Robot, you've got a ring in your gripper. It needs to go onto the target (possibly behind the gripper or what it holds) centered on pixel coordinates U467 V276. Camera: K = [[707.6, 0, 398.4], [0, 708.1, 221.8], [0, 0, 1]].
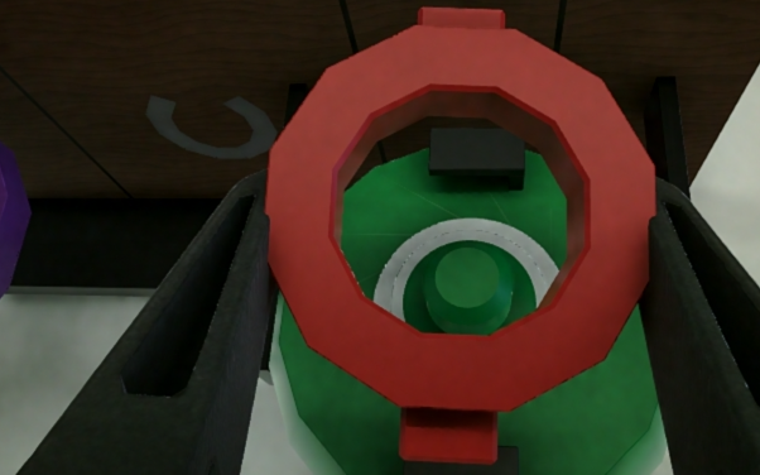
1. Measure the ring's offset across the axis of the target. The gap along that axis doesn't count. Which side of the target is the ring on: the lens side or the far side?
the lens side

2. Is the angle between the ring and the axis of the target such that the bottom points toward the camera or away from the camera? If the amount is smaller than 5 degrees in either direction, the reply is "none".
Away

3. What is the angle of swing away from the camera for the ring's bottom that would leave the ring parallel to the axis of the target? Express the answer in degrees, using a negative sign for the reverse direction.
-14
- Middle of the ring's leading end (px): [453, 224]
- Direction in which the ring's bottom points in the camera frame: [0.01, 0.19, 0.98]
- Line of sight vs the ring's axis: 12 degrees
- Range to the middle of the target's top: 15.6 cm
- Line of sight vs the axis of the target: 20 degrees
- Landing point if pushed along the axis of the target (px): [459, 283]
